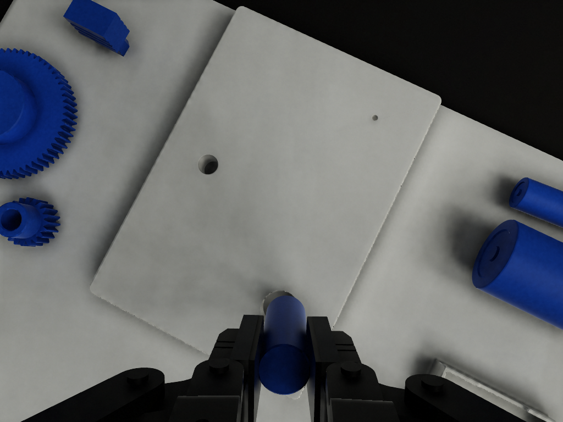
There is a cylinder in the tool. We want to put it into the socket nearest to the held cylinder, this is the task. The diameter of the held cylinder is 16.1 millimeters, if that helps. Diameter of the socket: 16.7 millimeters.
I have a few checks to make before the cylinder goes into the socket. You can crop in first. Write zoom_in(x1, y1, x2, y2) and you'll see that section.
zoom_in(260, 260, 370, 370)
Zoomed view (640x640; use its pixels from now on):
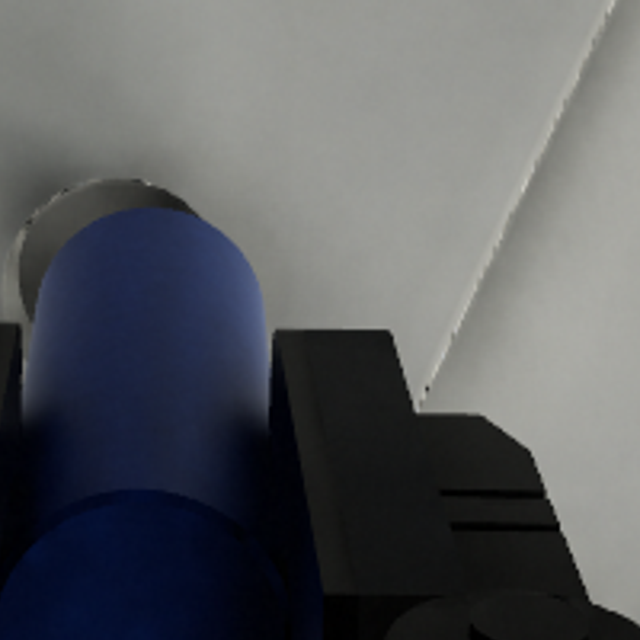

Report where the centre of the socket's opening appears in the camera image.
(116, 292)

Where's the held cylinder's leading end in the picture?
(150, 316)

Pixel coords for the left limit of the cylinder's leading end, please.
(36, 316)

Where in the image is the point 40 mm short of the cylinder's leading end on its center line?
(141, 564)

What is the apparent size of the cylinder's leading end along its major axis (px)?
228 px

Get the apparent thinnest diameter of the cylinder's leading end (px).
219 px

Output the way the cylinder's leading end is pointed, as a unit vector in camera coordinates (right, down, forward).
[0.02, -0.11, 0.99]

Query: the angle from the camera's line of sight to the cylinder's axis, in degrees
20°

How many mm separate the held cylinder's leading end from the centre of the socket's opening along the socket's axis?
Can't tell exactly when looking along the axis: about 7 to 28 mm. A look from the side would settle it.

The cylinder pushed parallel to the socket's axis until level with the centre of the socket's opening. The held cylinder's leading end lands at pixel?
(154, 296)

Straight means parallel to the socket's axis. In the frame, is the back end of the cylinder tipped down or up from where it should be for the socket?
down

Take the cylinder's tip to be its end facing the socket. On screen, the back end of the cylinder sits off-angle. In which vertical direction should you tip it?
Up

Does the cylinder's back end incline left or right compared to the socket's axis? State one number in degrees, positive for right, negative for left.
1

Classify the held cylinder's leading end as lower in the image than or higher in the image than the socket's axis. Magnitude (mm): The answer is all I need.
Lower, 0.2 mm

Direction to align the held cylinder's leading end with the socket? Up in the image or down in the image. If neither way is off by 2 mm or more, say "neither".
neither
